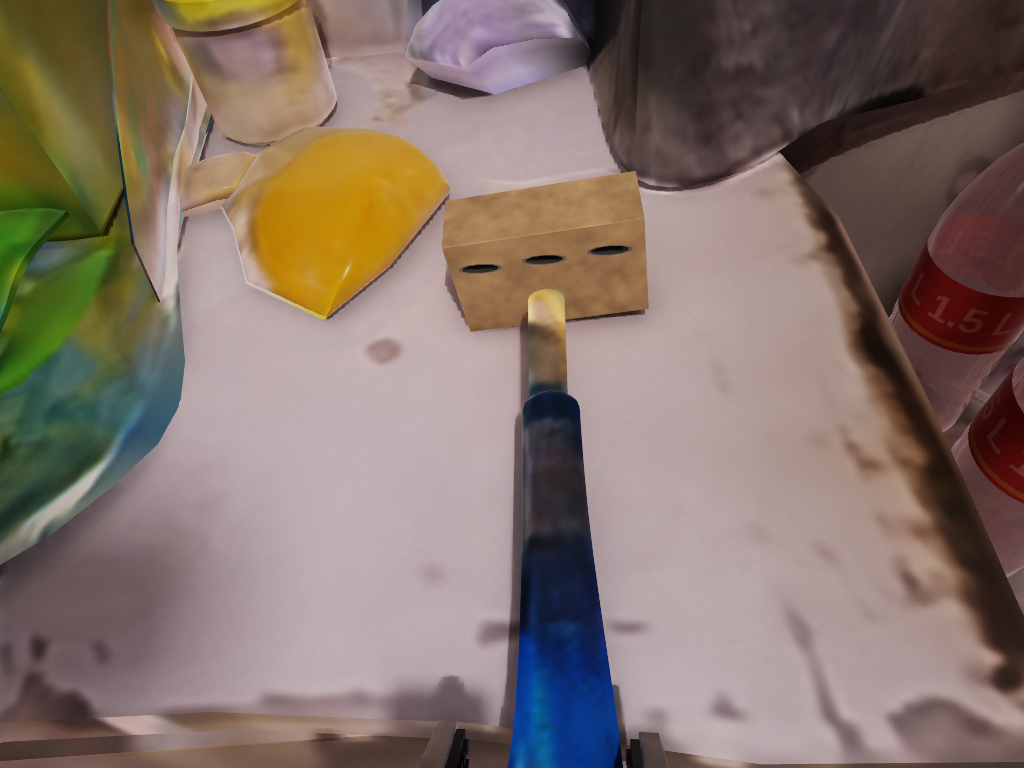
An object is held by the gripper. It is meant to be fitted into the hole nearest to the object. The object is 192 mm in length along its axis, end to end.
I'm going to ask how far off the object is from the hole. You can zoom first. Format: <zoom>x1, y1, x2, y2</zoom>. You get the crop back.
<zoom>460, 240, 610, 390</zoom>
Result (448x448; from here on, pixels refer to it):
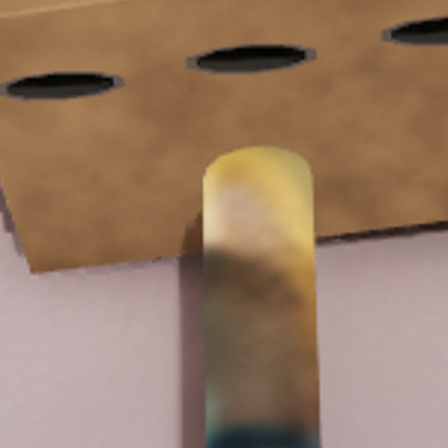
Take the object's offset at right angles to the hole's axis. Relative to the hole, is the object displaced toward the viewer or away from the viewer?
Away from the viewer
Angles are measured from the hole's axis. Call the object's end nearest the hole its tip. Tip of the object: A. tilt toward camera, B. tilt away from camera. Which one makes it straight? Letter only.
B
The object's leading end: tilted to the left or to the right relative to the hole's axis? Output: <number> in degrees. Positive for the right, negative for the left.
1
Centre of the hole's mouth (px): (251, 58)
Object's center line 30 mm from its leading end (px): (261, 339)
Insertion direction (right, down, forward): [0.00, -0.78, 0.62]
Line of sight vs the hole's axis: 42 degrees
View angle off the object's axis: 46 degrees
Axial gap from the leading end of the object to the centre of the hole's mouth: 15 mm
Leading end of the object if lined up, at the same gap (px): (255, 142)
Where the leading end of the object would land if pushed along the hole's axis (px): (252, 64)
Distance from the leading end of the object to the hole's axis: 1 mm
